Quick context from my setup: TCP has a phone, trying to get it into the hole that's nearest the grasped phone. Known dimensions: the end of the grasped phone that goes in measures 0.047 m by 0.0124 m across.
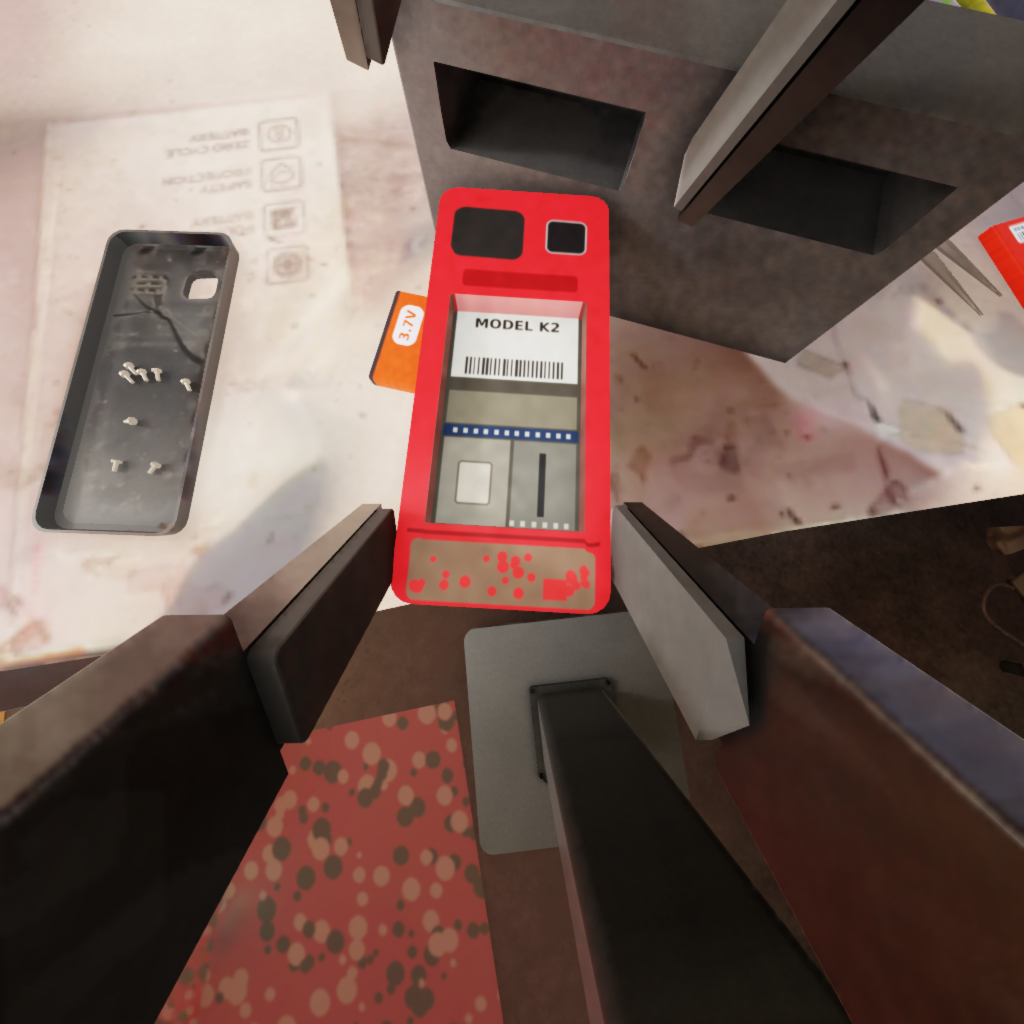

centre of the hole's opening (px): (535, 131)
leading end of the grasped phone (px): (524, 215)
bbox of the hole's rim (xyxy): [433, 61, 646, 192]
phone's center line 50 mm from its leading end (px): (515, 363)
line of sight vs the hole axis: 35°
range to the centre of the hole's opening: 13.2 cm
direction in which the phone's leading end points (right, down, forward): [0.06, -0.97, 0.22]
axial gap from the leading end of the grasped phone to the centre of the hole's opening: 6.7 mm
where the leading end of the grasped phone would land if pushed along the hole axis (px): (530, 197)
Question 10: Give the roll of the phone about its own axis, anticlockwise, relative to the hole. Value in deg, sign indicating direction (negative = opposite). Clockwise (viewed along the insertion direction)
0
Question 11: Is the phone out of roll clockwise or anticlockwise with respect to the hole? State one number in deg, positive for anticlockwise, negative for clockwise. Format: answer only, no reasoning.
0
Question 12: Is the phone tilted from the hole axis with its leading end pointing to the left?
yes
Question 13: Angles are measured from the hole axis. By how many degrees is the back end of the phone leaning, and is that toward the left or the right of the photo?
12°, toward the right.
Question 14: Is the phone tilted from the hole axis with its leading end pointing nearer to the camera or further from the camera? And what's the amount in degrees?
further, 7°
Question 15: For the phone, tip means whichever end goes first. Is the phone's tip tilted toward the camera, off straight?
No.
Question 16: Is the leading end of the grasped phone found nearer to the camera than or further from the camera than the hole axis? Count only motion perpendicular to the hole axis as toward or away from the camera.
further
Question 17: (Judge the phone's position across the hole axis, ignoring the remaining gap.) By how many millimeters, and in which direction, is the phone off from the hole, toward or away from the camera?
15.1 mm away from the camera
